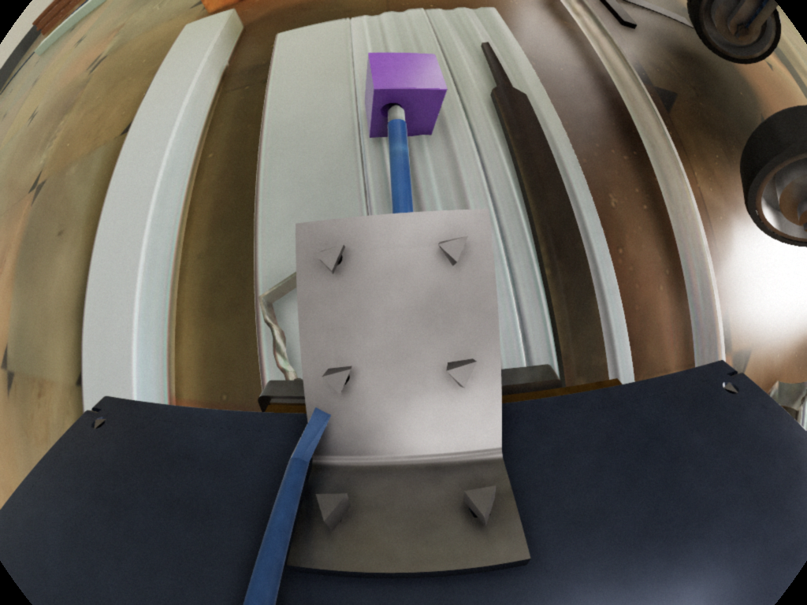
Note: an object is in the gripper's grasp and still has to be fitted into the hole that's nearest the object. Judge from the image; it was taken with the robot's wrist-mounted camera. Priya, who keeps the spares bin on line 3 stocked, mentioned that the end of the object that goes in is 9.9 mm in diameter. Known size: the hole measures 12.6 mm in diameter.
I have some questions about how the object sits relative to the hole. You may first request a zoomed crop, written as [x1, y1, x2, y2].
[350, 80, 450, 180]
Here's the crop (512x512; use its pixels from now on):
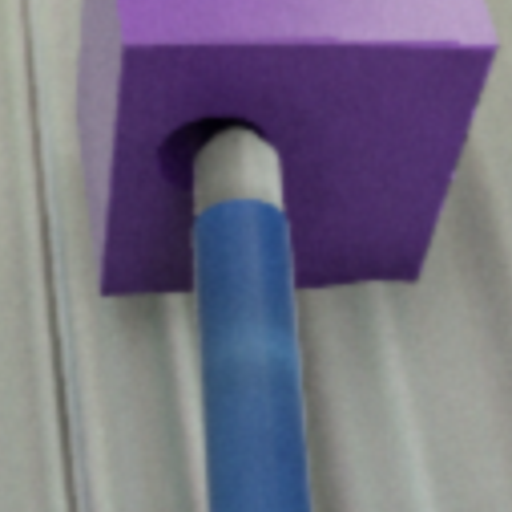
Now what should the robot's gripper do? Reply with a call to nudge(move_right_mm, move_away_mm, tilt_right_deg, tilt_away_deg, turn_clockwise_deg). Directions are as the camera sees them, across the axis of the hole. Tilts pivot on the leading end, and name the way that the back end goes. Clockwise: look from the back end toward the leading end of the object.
nudge(-2.5, 4.2, 5, -3, 0)
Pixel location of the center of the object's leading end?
(234, 142)
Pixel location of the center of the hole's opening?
(213, 155)
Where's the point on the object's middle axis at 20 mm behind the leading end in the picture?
(244, 288)
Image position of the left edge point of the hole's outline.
(156, 166)
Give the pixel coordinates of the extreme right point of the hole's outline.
(271, 145)
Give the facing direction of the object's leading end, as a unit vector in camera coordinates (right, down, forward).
[-0.06, -0.99, 0.11]
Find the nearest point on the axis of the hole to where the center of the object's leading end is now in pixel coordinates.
(216, 171)
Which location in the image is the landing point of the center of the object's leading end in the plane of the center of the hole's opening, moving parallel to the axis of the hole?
(231, 126)
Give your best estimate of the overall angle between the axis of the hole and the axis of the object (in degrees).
6°
